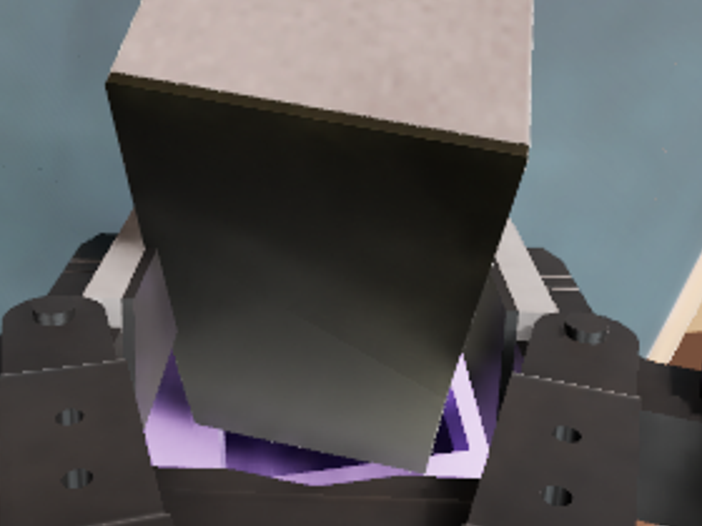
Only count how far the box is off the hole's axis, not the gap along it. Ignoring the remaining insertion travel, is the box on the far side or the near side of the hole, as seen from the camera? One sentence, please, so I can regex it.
It is on the far side.

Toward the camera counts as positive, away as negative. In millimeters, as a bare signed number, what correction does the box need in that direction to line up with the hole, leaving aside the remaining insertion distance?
1.7

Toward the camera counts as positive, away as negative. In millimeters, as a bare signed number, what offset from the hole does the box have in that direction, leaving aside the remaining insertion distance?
-1.7

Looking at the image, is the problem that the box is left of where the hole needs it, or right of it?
It's left of it.

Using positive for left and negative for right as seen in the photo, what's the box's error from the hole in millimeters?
+3.5 mm

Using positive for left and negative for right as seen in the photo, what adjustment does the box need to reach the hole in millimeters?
-3.5 mm

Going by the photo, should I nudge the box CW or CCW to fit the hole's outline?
Nudge it 20° CCW.

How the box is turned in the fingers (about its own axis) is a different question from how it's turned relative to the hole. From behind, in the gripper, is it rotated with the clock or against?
with
